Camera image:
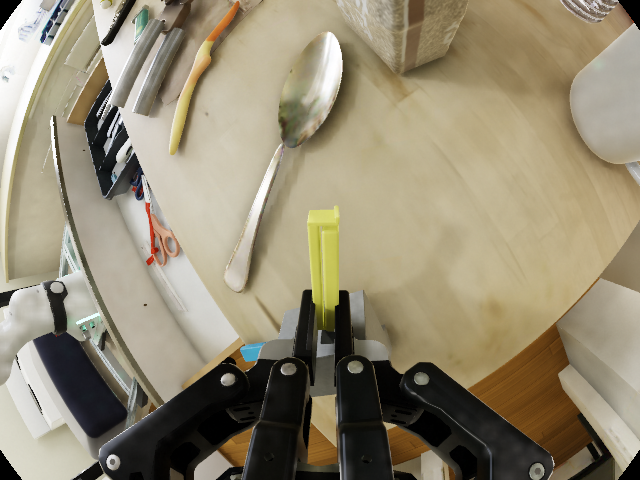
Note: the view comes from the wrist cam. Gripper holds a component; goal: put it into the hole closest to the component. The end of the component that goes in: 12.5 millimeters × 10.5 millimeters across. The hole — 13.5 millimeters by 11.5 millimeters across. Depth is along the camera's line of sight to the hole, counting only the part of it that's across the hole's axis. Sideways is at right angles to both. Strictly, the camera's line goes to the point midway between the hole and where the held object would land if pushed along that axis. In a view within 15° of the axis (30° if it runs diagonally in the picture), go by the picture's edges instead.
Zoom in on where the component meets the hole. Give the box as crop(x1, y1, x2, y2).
crop(240, 220, 390, 370)
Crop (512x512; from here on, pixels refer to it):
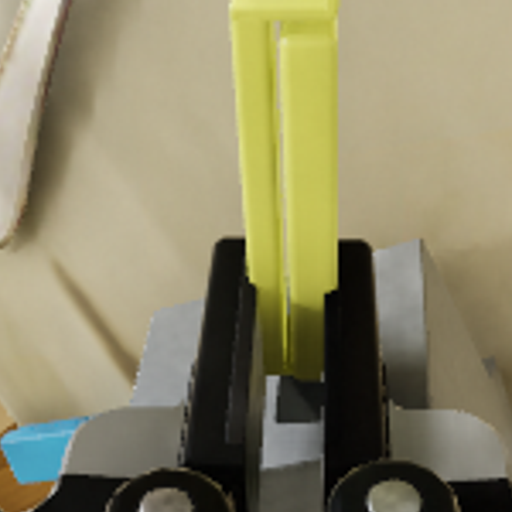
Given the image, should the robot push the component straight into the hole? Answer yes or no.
No. Tilt the component's tail end 20.8° left and 9.8° away from the camera, pivoting on its leading end. Twist it 3.1° clockwise, as seen from its tail end. Move the component 0.7 mm left and 2.2 mm away from the camera. Then push it straight in.
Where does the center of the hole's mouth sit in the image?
[313, 386]
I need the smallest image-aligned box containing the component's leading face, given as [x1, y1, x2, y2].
[258, 322, 334, 387]
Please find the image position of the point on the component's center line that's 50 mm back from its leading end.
[285, 22]
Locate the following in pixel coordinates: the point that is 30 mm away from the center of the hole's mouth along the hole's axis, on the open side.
[216, 245]
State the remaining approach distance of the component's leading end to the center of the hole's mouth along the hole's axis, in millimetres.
9.2 mm
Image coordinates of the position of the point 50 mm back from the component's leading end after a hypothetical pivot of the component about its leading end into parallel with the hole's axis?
[104, 62]
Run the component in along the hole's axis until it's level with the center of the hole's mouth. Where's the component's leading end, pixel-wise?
[323, 392]
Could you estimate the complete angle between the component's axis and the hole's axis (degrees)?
22.9°
